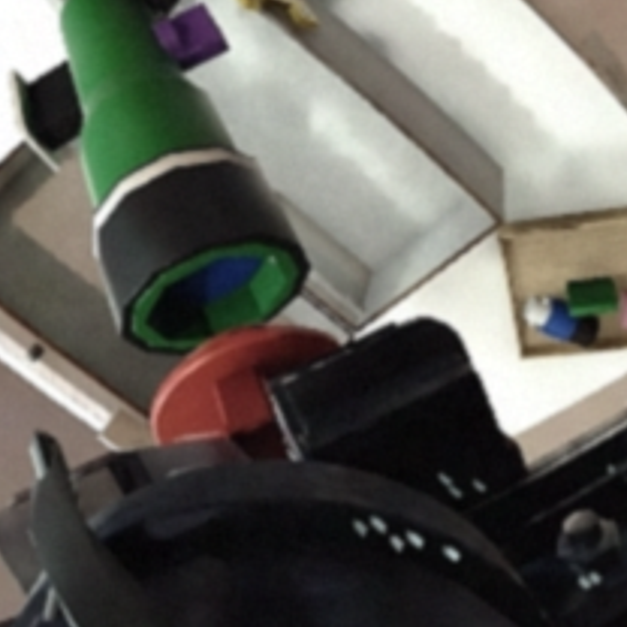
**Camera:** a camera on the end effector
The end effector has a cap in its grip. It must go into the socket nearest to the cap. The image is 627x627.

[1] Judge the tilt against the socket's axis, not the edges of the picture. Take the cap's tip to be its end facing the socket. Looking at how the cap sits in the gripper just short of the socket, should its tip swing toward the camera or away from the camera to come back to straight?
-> Its tip should swing 16.5° toward the camera.
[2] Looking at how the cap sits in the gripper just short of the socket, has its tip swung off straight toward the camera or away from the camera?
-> Its tip has swung 16.5° away from the camera.
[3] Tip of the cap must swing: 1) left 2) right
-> 1
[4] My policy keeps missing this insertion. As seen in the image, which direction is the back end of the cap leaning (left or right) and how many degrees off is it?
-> Left, 2.6 degrees
